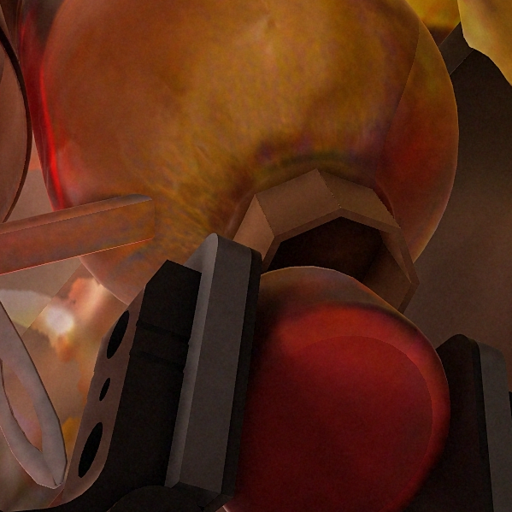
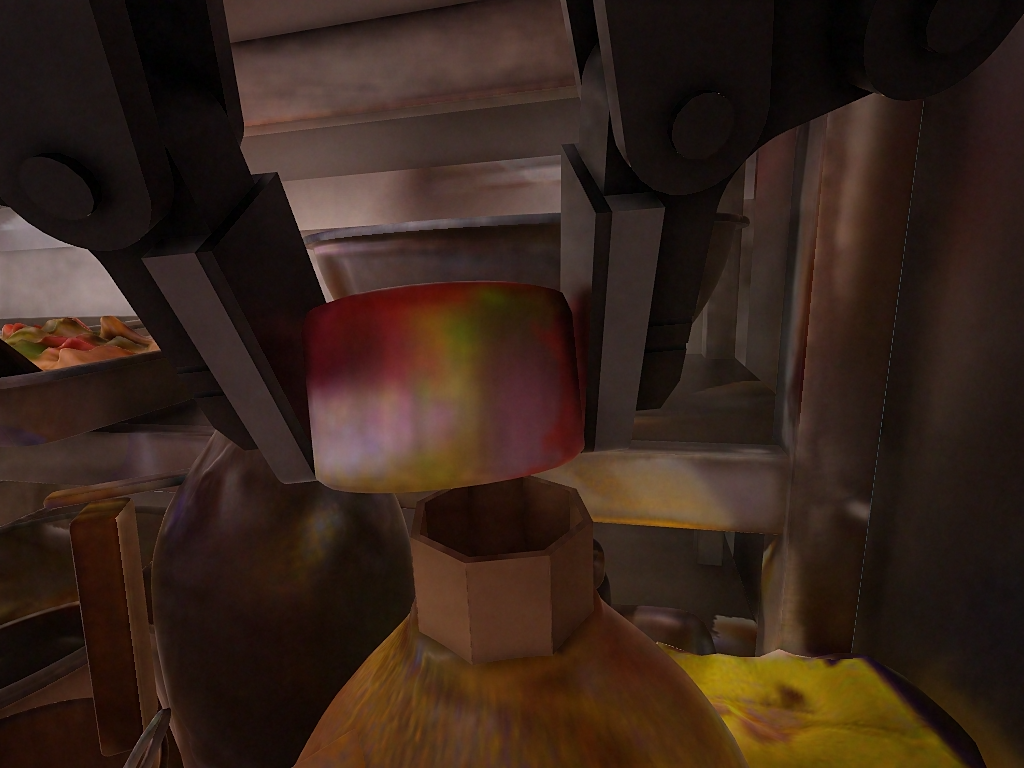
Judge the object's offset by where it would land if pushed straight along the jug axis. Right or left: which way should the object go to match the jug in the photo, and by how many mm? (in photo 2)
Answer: Right, 6.3 mm

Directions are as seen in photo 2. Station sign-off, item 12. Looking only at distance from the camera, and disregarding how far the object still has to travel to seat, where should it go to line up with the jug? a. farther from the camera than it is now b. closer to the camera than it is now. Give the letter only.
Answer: a

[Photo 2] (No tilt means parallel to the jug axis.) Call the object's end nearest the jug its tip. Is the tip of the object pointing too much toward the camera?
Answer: Yes

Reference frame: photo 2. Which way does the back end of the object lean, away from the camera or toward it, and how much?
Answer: Away from the camera, 13 degrees.
